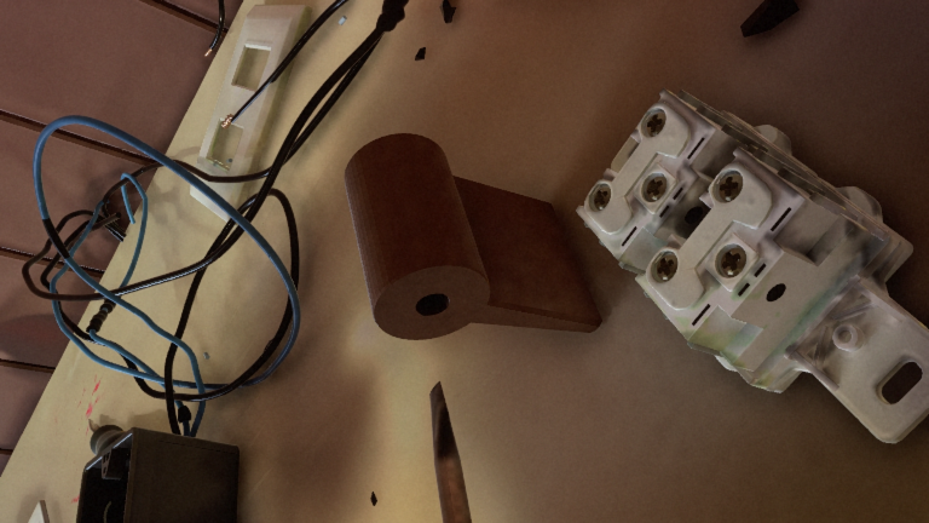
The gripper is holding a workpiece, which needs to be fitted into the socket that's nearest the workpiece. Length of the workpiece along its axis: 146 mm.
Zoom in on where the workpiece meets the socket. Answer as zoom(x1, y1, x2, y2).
zoom(310, 153, 680, 523)
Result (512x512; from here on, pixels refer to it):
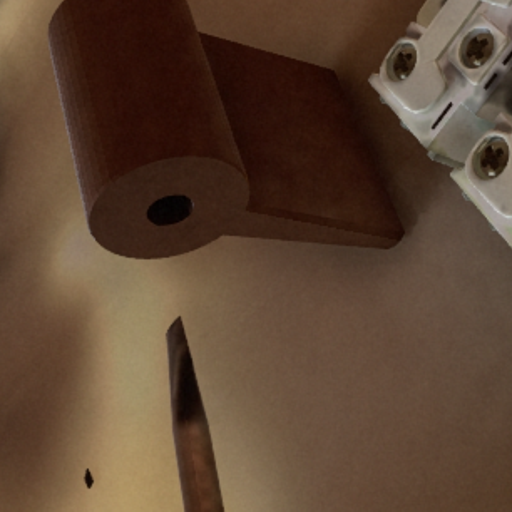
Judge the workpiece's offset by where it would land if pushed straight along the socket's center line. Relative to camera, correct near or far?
Far
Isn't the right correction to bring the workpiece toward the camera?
No
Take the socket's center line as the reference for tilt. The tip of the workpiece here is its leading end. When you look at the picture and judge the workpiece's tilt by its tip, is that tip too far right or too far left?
The tip is too far right.
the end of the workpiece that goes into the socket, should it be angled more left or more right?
left
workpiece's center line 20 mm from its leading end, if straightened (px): [206, 453]
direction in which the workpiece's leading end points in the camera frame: [-0.15, -0.57, 0.81]
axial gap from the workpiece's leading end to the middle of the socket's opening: 24.1 mm
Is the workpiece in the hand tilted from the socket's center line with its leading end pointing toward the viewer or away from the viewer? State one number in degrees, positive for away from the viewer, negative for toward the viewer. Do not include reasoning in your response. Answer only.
15.4
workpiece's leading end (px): [173, 325]
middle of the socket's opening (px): [170, 210]
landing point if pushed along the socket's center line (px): [139, 195]
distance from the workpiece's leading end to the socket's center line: 7.3 mm
